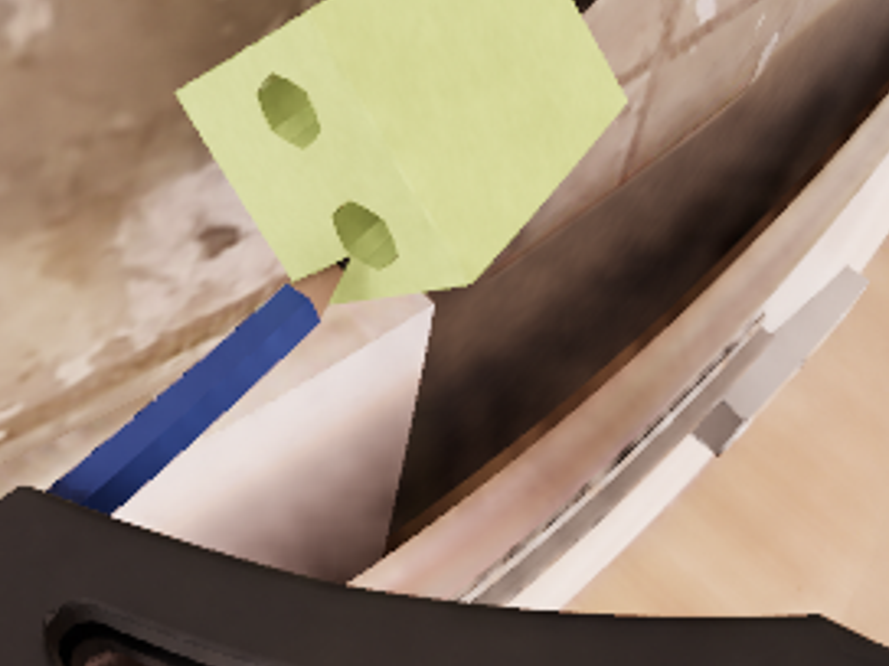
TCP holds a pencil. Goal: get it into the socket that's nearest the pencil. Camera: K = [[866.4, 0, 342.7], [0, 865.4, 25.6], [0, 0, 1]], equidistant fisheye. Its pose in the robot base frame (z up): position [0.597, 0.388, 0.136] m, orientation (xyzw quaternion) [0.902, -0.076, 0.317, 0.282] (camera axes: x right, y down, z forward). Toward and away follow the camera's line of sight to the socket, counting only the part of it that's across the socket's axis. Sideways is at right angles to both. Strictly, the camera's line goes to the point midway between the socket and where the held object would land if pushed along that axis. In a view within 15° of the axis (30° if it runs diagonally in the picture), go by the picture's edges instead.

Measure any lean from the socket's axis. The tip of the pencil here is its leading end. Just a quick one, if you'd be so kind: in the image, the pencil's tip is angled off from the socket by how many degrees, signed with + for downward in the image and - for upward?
-2°

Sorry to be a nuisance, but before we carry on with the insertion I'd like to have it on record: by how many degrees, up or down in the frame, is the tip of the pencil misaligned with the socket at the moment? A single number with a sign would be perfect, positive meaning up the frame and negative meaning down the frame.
+2°

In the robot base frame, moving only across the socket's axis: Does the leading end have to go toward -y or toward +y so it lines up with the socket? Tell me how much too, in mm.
+y, 2.8 mm

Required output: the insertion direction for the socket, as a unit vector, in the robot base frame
[0.97, -0.02, -0.23]

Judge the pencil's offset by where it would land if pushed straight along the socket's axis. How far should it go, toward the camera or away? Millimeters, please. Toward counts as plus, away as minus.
+2.7 mm

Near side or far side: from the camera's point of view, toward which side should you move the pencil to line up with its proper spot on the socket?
Near side

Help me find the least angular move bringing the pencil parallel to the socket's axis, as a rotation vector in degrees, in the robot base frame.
[0, -1, -1]

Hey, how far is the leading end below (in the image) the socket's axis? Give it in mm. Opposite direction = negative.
0.9

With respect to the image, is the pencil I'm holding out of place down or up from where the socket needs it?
down
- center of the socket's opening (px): (364, 236)
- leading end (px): (350, 257)
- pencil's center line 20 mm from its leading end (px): (250, 351)
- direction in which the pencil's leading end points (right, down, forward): [0.60, -0.41, 0.68]
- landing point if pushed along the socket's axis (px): (360, 248)
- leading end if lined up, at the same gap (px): (355, 244)
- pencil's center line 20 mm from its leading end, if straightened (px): (247, 347)
